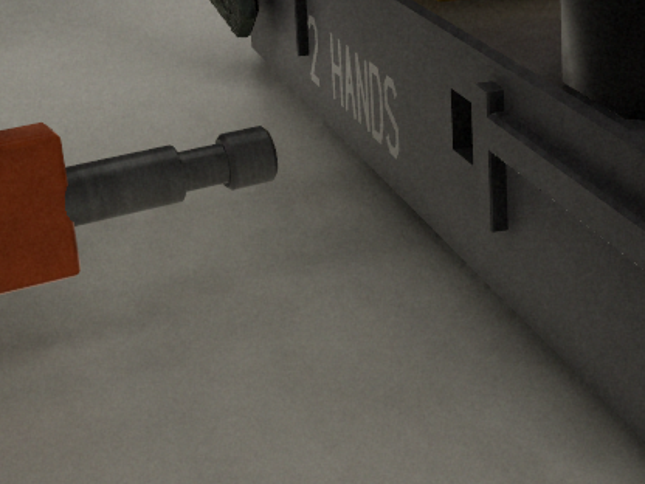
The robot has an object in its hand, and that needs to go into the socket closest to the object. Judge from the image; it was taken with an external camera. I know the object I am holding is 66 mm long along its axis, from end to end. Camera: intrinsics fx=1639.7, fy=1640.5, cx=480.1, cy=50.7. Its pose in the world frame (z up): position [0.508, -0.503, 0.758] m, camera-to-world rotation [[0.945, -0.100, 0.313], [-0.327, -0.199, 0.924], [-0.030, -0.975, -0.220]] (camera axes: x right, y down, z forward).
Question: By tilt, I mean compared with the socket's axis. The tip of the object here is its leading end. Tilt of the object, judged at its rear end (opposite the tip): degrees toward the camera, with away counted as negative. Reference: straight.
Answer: 6.5°

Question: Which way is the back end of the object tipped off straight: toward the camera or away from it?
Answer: The back end is tipped toward the camera.

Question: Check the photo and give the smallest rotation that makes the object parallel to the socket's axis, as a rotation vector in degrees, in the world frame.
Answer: [0, 3, -8]

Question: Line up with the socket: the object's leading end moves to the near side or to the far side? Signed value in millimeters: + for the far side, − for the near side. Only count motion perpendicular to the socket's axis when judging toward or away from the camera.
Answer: 0.4

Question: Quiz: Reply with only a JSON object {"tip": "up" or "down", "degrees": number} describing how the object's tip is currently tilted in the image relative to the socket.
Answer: {"tip": "up", "degrees": 4.7}

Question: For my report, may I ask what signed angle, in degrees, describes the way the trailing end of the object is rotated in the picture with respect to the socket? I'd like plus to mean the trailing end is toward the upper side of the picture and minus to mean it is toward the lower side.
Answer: -4.7°

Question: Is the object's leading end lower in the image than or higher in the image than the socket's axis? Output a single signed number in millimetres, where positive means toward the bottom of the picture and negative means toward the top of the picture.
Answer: 0.1

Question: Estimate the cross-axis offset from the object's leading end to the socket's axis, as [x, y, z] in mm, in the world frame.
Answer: [0.0, 0.4, 0.0]
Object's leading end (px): (269, 152)
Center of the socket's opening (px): (462, 126)
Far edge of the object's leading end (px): (261, 154)
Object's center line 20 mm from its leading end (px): (128, 183)
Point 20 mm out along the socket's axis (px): (328, 144)
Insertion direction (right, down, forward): [0.94, -0.11, 0.31]
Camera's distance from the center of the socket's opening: 23.8 cm
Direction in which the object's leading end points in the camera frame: [0.89, -0.18, 0.42]
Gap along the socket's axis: 28.6 mm
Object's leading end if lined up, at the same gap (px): (268, 152)
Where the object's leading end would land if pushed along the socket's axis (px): (463, 127)
